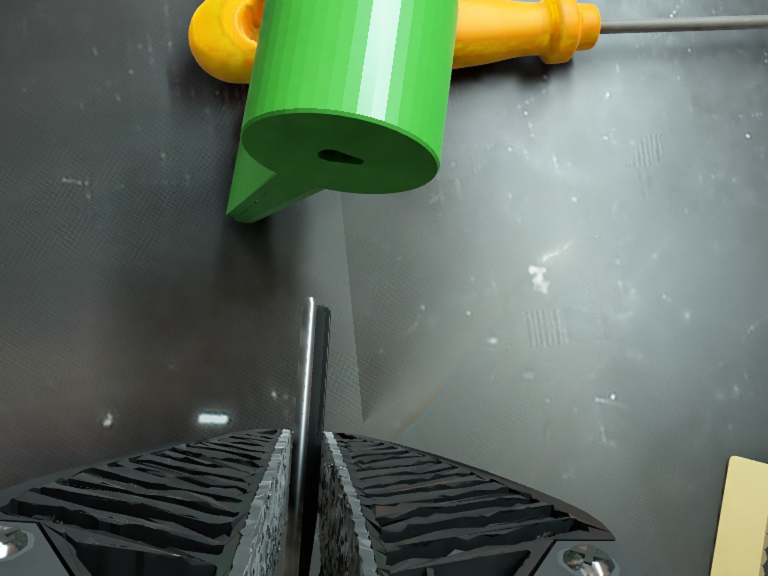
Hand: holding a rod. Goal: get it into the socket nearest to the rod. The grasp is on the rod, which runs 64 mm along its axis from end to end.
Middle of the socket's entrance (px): (340, 158)
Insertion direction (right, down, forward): [0.13, -0.97, 0.21]

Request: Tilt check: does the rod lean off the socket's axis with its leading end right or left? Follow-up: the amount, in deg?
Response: Left, 5 degrees
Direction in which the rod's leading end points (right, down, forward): [0.05, -0.98, 0.21]
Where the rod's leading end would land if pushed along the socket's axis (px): (338, 161)

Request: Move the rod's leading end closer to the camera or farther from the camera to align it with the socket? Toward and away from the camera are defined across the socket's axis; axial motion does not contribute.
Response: Closer

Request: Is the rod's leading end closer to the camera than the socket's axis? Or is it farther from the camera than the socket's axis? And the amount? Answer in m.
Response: Farther, 0.002 m
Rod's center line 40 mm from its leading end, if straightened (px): (280, 540)
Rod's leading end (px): (317, 298)
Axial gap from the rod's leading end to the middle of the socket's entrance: 0.025 m
